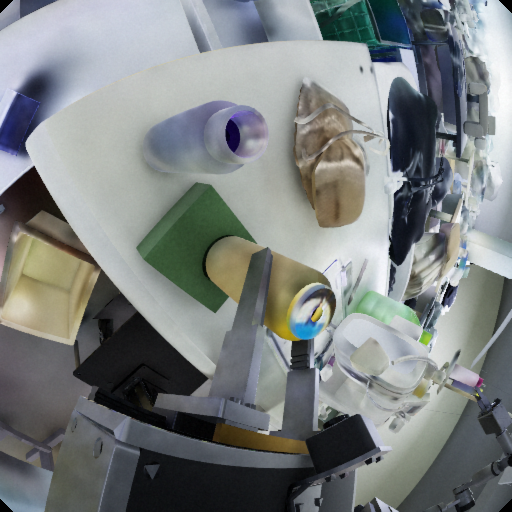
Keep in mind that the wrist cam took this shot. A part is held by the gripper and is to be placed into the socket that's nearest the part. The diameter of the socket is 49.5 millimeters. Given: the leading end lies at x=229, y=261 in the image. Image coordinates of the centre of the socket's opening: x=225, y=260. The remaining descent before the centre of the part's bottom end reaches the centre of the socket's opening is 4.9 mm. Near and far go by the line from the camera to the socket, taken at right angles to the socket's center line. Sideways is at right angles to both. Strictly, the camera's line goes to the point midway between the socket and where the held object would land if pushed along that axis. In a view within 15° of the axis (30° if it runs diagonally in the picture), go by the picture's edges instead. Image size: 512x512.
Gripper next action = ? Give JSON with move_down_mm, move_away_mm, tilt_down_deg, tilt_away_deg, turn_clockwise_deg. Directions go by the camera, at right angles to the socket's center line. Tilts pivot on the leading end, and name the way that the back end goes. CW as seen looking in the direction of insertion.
{"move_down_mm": 0.9, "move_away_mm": 0.0, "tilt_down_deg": 0, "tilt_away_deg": 10, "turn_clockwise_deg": 0}
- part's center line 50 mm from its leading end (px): x=256, y=278
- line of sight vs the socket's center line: 38 degrees
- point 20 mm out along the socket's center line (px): x=237, y=268
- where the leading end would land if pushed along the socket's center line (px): x=226, y=259
